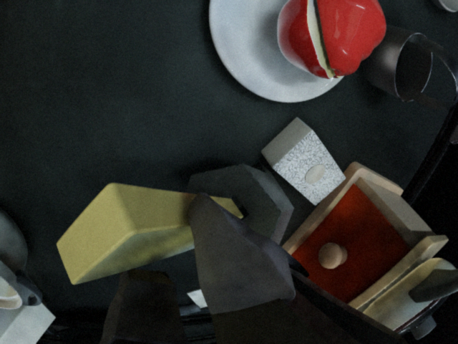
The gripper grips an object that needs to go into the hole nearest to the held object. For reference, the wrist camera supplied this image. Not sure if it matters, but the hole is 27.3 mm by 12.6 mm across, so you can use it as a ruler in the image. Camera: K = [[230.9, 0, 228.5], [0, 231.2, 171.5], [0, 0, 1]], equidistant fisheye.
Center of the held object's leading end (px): (217, 222)
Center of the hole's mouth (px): (222, 220)
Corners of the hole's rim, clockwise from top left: (197, 225), (234, 194), (249, 214), (210, 244)
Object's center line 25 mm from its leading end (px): (195, 226)
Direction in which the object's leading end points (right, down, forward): [0.30, 0.14, 0.94]
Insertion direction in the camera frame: [0.39, 0.11, 0.91]
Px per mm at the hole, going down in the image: 2.0
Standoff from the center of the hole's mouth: 5.9 mm
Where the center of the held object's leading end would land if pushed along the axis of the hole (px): (222, 221)

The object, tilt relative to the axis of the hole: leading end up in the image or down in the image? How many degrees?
0.6° down

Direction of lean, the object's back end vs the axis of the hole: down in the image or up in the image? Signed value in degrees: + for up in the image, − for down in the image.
0.6

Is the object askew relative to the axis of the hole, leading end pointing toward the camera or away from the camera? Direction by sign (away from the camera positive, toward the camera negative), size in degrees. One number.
5.9

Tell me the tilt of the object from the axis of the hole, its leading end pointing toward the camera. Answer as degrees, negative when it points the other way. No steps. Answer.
-5.9

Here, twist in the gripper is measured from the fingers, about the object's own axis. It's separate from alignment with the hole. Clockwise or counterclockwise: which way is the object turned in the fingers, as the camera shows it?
clockwise

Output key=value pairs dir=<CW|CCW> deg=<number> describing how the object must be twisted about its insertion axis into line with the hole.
dir=CCW deg=2.0

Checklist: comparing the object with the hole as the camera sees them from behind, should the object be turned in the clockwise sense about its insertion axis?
No
